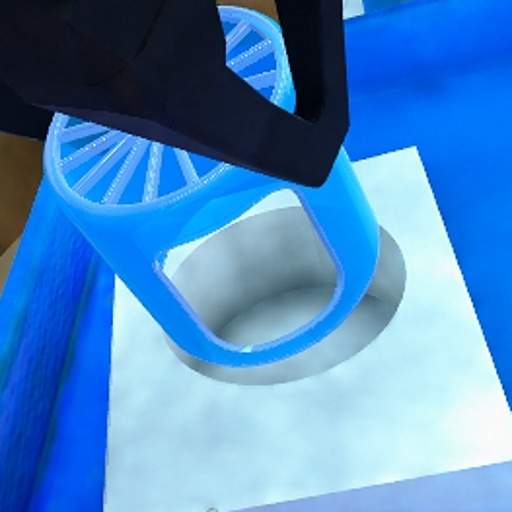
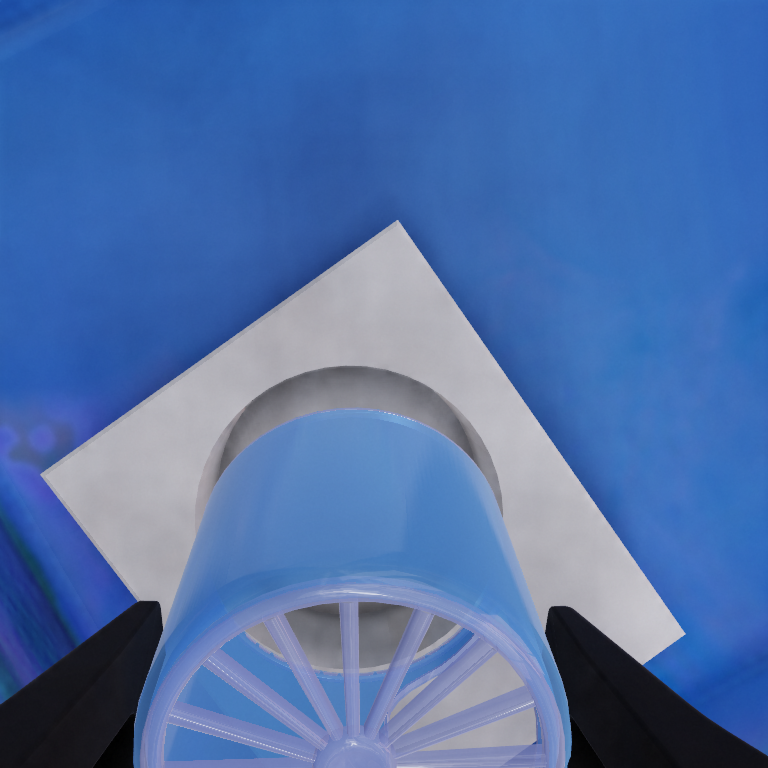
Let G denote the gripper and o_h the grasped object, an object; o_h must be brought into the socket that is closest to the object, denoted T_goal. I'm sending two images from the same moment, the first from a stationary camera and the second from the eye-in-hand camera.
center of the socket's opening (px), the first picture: (278, 288)
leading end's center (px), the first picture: (261, 261)
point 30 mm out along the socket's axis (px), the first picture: (248, 194)
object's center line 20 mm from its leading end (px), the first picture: (229, 211)
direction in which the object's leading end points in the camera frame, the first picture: [0.44, 0.50, 0.74]
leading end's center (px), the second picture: (352, 550)
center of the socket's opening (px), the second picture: (350, 519)
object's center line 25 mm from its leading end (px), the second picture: (353, 629)
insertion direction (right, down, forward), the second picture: [-0.06, -0.07, 1.00]
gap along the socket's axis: 11.9 mm
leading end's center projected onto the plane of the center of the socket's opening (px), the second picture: (351, 534)
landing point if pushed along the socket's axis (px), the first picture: (273, 296)
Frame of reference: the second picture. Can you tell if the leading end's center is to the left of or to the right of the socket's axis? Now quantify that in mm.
right, 0.3 mm
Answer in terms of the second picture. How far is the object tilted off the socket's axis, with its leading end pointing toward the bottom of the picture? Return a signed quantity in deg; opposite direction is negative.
-13
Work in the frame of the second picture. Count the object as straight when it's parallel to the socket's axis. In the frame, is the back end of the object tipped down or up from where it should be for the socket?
down
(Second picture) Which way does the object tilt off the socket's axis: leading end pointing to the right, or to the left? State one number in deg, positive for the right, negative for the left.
1
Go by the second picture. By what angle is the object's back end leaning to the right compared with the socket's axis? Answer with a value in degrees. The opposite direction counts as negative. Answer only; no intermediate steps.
-1
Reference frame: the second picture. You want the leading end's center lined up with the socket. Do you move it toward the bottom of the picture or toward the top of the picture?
up
